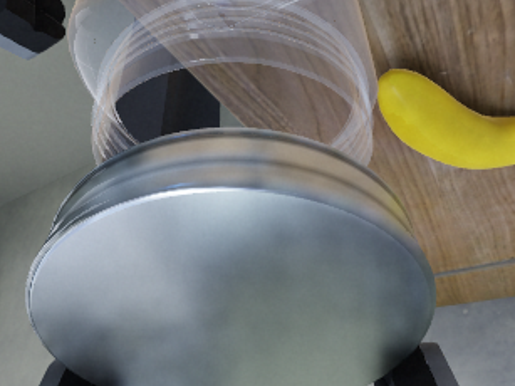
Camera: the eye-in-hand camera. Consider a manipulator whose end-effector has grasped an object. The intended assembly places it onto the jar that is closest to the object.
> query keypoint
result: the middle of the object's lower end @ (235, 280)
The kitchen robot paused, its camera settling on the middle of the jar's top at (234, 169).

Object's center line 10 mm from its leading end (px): (234, 317)
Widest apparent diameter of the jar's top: 283 px
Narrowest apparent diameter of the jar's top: 170 px
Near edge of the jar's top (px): (234, 55)
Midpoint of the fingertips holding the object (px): (244, 359)
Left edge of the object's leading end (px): (58, 280)
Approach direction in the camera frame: [-0.02, -0.86, 0.51]
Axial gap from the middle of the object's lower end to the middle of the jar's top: 32.3 mm
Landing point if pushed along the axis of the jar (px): (235, 170)
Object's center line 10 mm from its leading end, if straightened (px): (235, 323)
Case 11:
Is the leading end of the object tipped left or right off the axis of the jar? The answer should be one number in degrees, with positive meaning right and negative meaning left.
1
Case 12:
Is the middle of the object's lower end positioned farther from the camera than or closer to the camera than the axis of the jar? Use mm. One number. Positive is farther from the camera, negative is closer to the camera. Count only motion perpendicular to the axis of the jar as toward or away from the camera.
0.7
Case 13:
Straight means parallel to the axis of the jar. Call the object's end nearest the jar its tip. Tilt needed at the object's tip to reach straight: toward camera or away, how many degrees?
Toward, 20°
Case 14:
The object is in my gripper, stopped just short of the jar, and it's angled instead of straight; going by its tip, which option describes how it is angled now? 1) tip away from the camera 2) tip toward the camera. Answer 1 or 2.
1
